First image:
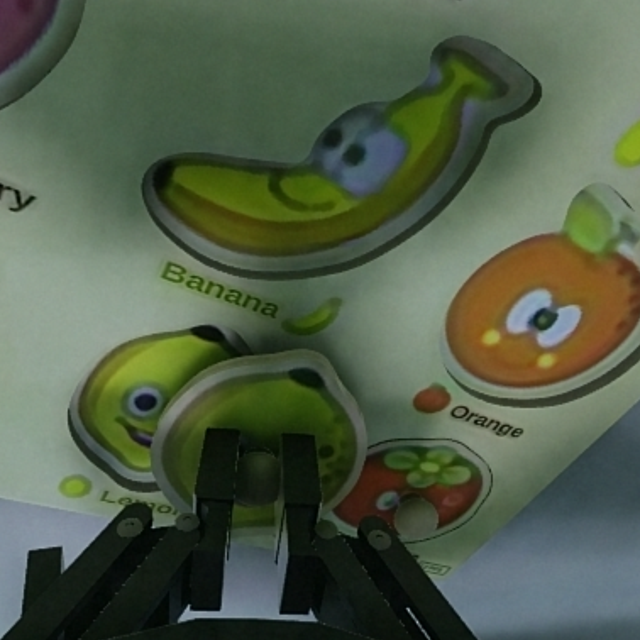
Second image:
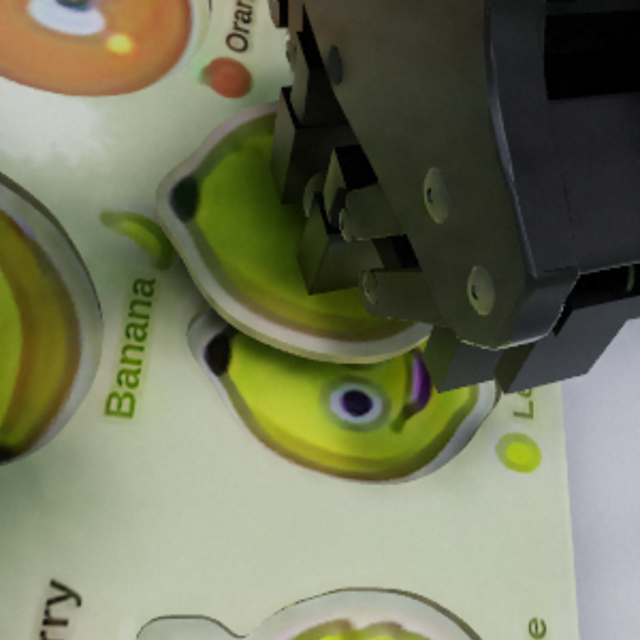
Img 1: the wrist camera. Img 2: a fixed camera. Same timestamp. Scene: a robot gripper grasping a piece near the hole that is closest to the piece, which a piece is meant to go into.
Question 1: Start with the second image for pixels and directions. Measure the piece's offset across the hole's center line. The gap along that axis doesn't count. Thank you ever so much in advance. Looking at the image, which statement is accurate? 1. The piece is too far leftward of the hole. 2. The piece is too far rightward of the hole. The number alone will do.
1
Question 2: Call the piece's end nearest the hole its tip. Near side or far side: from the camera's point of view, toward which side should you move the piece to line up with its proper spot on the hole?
Near side
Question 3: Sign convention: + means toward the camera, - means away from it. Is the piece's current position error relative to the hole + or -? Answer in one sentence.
The error is -.
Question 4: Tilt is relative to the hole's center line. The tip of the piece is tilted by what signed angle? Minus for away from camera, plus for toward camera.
-9.2°
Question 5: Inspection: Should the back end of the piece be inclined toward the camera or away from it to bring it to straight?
The back end should be inclined 9.2° away from the camera.
